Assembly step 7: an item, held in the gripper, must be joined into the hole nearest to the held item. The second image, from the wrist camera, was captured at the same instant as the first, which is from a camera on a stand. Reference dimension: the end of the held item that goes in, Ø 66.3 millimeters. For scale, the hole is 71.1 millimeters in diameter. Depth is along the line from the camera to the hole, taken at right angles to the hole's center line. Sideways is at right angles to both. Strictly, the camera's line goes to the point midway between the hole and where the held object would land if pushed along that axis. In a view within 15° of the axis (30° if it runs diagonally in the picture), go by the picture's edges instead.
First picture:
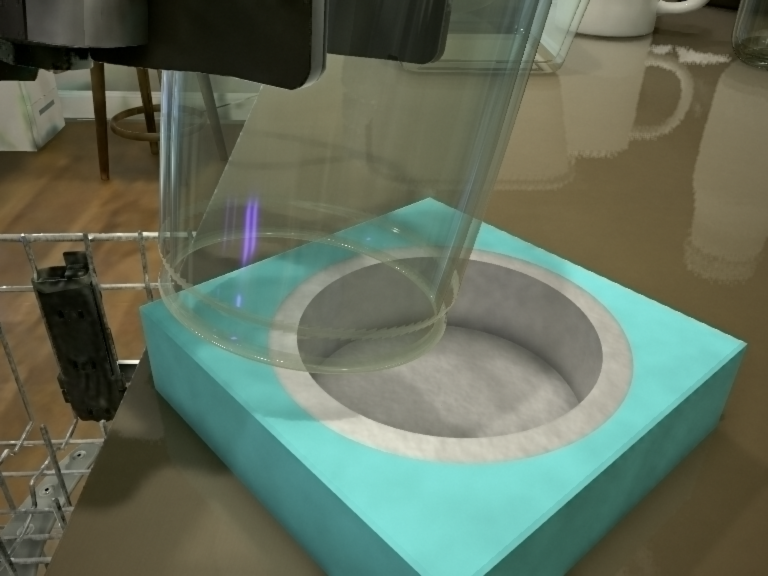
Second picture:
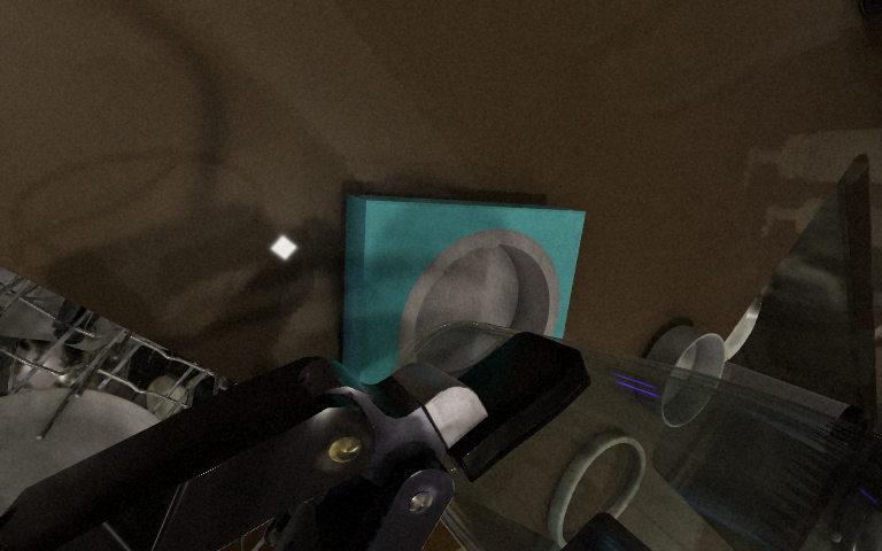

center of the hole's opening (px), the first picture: (448, 330)
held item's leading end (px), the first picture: (306, 294)
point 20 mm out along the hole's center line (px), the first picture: (454, 257)
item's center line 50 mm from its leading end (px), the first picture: (346, 70)
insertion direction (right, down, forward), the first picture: [-0.02, 0.85, 0.53]
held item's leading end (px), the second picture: (453, 397)
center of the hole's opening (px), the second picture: (488, 323)
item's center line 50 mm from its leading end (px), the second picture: (546, 453)
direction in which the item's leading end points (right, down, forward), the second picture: [-0.52, -0.06, 0.85]
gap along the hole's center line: 11 mm
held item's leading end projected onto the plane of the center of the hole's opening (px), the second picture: (441, 384)
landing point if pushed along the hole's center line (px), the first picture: (308, 332)

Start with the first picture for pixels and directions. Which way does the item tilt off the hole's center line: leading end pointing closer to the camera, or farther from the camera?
closer

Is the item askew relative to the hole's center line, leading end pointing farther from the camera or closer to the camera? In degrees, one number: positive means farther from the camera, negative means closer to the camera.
-6

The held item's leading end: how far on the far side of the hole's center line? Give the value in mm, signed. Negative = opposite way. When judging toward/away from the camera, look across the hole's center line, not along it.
-2

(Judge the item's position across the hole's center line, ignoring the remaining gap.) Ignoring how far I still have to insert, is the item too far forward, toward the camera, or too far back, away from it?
It's too far forward.
